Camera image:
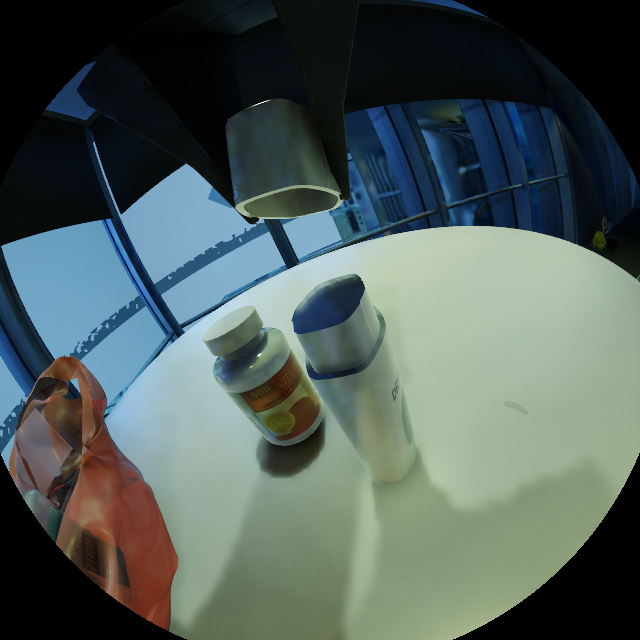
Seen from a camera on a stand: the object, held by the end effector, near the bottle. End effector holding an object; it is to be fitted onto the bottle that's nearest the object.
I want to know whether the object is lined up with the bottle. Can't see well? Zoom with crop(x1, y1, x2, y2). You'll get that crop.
crop(190, 0, 550, 360)
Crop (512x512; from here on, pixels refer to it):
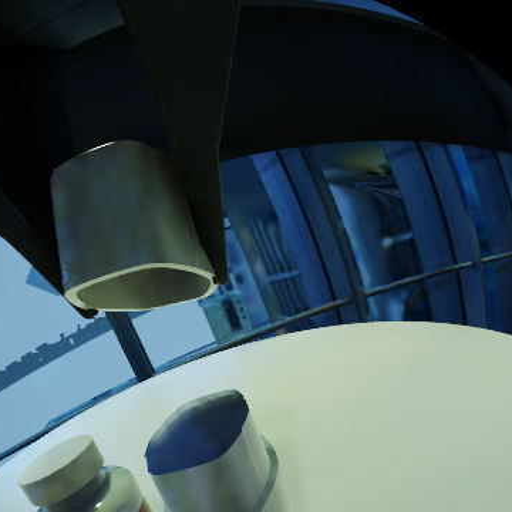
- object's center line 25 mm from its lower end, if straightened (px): [107, 198]
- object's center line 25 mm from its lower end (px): [132, 198]
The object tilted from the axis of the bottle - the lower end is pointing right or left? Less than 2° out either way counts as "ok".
left
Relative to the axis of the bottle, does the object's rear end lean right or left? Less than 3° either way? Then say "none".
right
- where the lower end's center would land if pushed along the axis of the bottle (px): [203, 417]
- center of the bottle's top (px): [197, 423]
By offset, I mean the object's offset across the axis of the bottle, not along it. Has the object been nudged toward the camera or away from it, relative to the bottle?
Away from it
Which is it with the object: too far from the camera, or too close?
Too far from the camera, 2.7 mm.
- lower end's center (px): [150, 293]
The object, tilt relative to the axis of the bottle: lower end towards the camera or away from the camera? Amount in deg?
towards, 10°
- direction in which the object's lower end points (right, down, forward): [0.18, 0.95, 0.27]
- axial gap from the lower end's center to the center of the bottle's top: 32.0 mm
